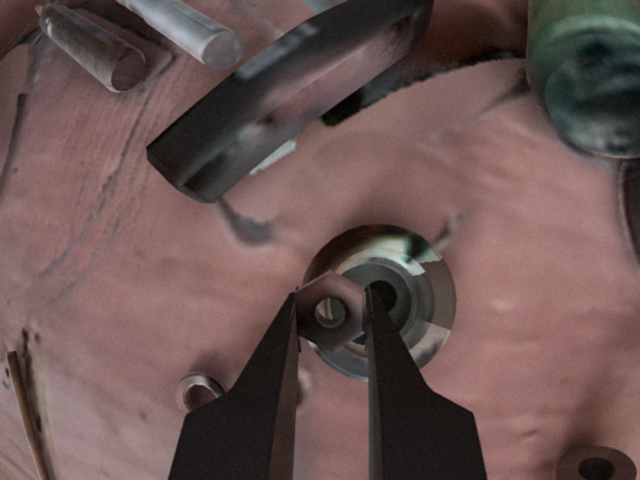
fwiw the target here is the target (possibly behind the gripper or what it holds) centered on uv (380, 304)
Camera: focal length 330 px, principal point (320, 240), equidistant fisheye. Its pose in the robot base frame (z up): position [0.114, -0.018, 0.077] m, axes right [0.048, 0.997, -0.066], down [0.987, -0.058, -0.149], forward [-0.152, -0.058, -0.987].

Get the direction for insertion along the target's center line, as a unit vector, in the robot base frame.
[0.00, 0.00, -1.00]

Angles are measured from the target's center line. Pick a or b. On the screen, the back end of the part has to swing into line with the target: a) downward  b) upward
b

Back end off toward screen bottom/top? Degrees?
Toward screen bottom, 7°

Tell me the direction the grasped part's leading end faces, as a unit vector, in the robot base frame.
[-0.12, 0.00, -0.99]

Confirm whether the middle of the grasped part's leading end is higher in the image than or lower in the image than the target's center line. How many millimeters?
lower, 0.1 mm
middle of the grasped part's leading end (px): (331, 305)
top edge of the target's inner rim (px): (380, 249)
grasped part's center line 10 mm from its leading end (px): (330, 314)
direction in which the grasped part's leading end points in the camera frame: [0.06, 0.03, 1.00]
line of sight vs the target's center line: 7 degrees

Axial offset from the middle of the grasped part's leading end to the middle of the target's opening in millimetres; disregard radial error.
Hard to tell from nearly end-on: about 0 to 6 mm. A look from the side would settle it.
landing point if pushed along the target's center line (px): (331, 304)
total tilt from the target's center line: 7 degrees
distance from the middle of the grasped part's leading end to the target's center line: 11.3 mm
